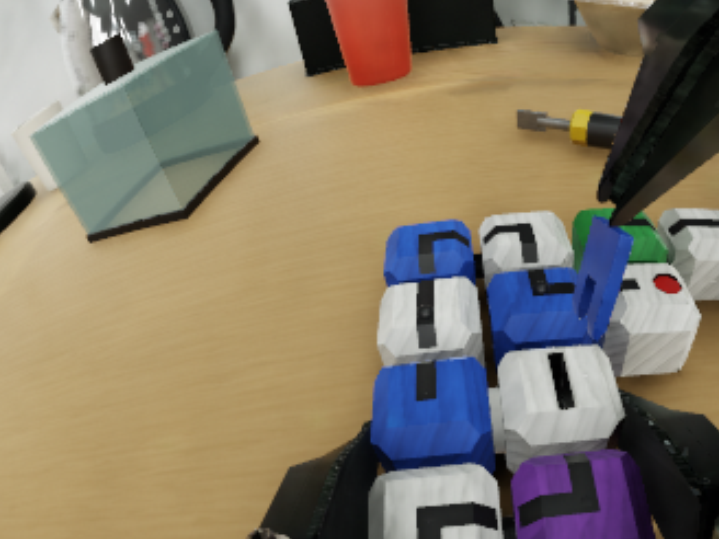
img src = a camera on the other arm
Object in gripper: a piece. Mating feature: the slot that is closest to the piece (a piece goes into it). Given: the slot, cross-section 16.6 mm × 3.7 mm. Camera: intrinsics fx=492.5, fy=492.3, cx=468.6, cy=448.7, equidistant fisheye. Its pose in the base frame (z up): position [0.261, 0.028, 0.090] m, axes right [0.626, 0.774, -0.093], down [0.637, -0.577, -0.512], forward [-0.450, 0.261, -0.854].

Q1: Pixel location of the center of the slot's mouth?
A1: (561, 378)
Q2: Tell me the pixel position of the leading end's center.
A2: (585, 326)
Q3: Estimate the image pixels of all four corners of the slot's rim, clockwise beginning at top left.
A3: (547, 352), (562, 351), (575, 406), (558, 407)
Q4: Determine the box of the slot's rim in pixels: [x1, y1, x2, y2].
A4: [547, 351, 575, 407]
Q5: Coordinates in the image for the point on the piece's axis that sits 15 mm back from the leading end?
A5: (603, 259)
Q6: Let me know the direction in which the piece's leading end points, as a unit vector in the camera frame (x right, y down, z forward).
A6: [-0.15, 0.78, 0.61]
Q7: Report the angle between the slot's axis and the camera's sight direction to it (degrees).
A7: 39
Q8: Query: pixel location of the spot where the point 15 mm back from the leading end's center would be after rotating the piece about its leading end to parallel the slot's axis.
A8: (591, 270)
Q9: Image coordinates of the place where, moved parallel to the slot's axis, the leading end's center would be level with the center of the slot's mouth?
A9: (578, 377)
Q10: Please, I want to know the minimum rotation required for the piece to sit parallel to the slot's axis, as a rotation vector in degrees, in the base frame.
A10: [24, 7, 0]
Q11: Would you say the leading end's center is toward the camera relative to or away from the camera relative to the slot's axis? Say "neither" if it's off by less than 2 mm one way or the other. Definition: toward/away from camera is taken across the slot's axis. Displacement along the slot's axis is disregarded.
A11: neither
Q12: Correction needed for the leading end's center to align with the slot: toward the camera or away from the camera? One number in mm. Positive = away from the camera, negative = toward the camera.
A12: -1
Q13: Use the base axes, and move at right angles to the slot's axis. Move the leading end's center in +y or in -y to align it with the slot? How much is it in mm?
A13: 3 mm -y
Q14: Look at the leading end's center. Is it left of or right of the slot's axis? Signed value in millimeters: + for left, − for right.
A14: -4
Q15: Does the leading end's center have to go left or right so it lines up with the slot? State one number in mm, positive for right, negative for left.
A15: -4
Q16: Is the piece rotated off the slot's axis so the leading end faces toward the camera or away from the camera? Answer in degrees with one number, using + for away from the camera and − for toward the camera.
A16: -23
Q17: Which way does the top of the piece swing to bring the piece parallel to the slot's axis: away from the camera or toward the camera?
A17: Toward
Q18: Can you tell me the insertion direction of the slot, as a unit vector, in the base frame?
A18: [0.00, 0.00, -1.00]
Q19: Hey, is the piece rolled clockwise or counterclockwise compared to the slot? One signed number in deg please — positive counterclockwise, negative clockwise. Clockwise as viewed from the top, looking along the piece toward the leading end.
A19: 1
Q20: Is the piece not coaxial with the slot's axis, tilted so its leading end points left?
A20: Yes
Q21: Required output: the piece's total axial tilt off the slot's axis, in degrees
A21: 25
